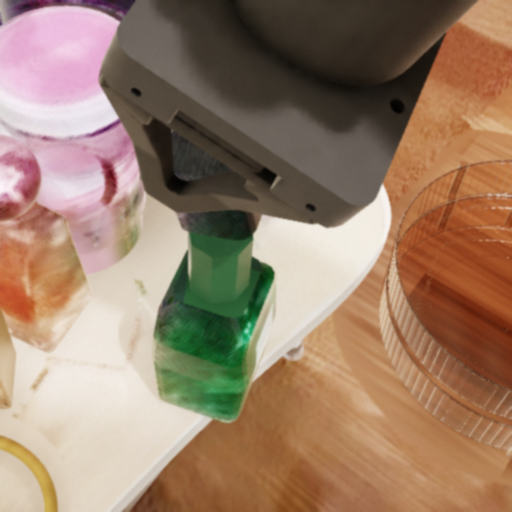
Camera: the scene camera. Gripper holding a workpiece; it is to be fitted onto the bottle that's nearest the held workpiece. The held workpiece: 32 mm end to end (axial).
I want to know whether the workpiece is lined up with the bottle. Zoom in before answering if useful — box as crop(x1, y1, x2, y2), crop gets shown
crop(140, 140, 290, 290)
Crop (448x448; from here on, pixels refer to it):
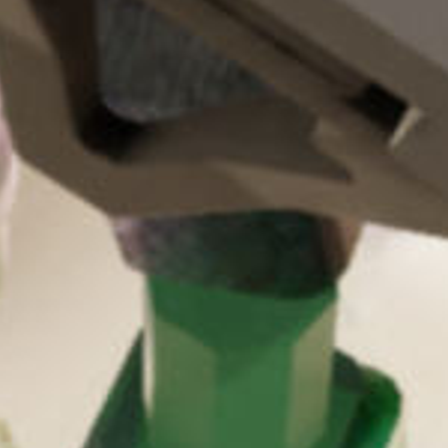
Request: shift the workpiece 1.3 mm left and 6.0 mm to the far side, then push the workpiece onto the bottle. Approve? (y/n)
No. That move goes the wrong way. Swing the workpiece's top 13 degrees right and 2 degrees to the far side, pivoting on its lower end. Move the workpiece 1.3 mm left and 6.0 mm to the near side. Then slide it straight on.
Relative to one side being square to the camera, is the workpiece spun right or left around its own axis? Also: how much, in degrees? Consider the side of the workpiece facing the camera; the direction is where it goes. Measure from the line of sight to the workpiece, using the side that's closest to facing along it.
left, 33 degrees
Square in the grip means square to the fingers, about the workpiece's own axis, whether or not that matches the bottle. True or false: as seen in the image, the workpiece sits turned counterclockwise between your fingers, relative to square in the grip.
True
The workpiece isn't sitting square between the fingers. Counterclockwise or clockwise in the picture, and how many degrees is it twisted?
Counterclockwise, 5°
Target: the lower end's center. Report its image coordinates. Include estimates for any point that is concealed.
[257, 184]
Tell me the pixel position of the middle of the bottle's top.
[241, 273]
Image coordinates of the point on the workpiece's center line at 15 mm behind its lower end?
[232, 104]
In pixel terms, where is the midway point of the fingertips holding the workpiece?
[130, 75]
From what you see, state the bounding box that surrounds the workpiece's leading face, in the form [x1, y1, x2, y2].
[100, 69, 410, 308]
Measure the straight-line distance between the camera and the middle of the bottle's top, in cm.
29.8 cm
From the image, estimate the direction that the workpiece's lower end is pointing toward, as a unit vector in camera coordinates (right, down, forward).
[0.16, 0.55, 0.82]
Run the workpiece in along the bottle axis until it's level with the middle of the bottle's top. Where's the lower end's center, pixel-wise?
[254, 234]
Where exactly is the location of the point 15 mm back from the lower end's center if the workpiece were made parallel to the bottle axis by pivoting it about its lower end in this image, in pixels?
[262, 99]
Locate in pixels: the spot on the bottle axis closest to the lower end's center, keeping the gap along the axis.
[243, 223]
